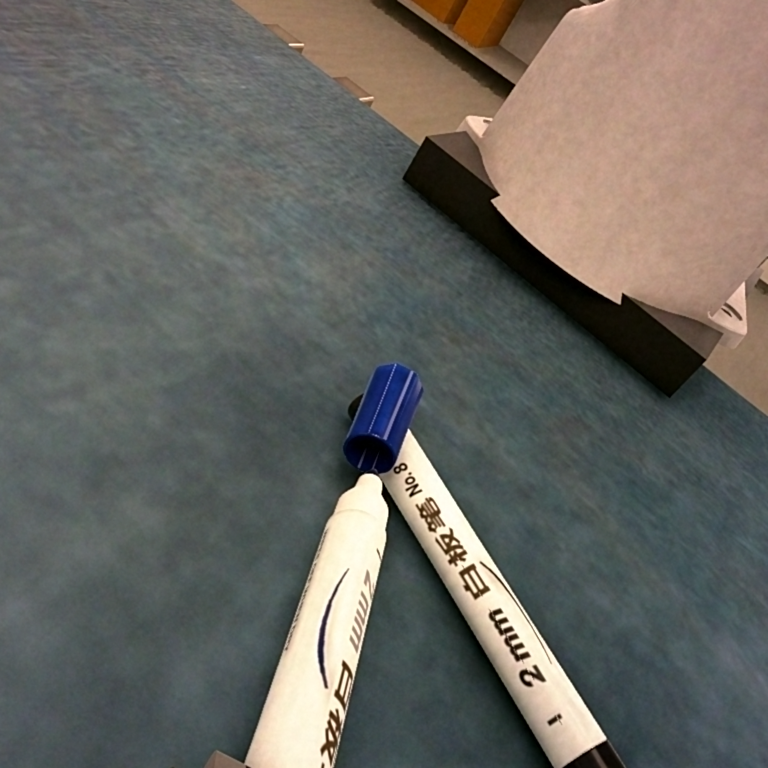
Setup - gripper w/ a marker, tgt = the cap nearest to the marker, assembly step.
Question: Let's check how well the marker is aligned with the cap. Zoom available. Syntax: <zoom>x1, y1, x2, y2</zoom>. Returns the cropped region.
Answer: <zoom>260, 400, 430, 570</zoom>
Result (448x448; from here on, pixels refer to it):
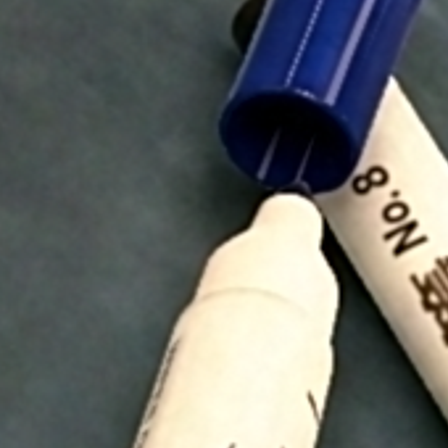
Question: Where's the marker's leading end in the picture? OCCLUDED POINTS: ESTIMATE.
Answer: (299, 187)
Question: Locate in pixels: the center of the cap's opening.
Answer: (288, 143)
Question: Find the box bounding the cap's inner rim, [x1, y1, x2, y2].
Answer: [226, 94, 350, 190]
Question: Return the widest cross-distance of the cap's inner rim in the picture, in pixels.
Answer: 129
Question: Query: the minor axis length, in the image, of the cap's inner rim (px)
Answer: 90
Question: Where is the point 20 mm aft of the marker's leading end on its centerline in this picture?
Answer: (264, 309)
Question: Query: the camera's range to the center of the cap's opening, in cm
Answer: 21.2 cm
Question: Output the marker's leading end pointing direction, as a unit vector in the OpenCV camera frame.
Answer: [0.15, -0.47, 0.87]
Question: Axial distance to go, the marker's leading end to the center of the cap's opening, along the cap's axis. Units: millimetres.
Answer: 3 mm
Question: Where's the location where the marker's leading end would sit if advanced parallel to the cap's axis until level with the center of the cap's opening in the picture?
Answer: (305, 170)
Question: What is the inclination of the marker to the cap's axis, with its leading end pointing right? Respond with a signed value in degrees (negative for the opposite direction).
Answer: -3
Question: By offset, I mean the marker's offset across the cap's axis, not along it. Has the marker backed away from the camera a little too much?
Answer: Yes
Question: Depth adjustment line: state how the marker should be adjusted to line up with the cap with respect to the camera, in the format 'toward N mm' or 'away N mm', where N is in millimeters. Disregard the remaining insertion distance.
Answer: toward 3 mm
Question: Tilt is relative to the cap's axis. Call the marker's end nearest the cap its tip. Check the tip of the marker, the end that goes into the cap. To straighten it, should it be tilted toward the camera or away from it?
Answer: Toward the camera
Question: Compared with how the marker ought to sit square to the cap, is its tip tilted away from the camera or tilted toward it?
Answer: Away from the camera
